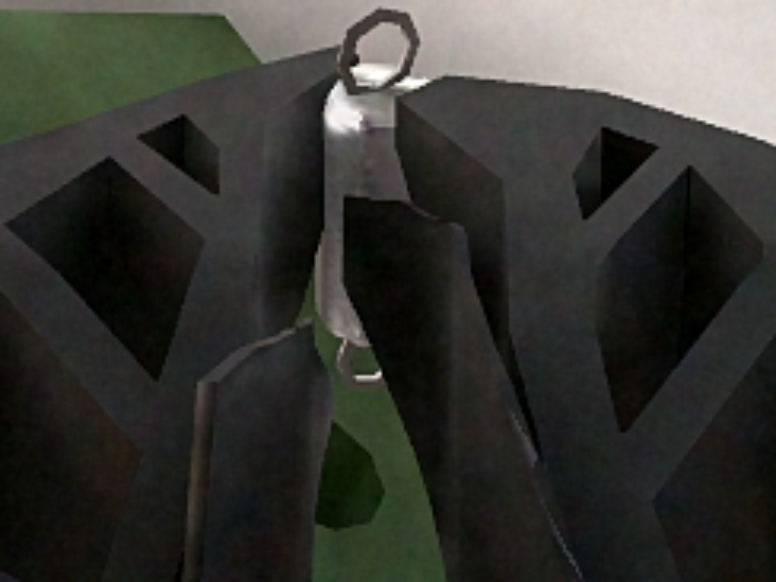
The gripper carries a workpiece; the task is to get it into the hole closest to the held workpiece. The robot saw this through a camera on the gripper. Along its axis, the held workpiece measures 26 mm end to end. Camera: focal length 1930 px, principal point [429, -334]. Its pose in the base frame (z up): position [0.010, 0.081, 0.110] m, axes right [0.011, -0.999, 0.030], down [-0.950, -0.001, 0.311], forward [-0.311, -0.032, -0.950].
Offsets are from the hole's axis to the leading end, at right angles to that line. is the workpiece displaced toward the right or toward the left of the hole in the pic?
toward the right

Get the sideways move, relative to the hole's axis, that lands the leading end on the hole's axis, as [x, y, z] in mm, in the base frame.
[1.0, 2.2, 3.7]

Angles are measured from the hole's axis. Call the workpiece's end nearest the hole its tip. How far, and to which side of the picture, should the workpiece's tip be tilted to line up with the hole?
24° to the left

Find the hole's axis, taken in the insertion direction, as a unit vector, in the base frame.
[-0.91, 0.42, 0.00]

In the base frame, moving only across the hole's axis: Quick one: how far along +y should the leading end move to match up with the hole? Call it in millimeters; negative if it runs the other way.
2.2

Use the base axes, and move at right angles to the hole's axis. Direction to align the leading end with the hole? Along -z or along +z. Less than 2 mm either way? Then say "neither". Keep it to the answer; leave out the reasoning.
+z

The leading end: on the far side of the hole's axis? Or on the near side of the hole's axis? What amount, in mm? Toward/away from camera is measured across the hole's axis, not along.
4.3 mm to the far side

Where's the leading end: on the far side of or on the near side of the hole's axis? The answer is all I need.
Far side

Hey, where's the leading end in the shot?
[376, 390]

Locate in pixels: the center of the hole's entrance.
[313, 466]

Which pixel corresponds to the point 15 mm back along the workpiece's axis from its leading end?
[377, 178]

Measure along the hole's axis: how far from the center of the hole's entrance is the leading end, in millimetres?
4.0 mm

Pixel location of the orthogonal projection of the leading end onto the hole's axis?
[340, 416]

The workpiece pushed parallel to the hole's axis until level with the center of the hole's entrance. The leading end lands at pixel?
[349, 437]

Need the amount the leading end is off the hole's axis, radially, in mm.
4.4
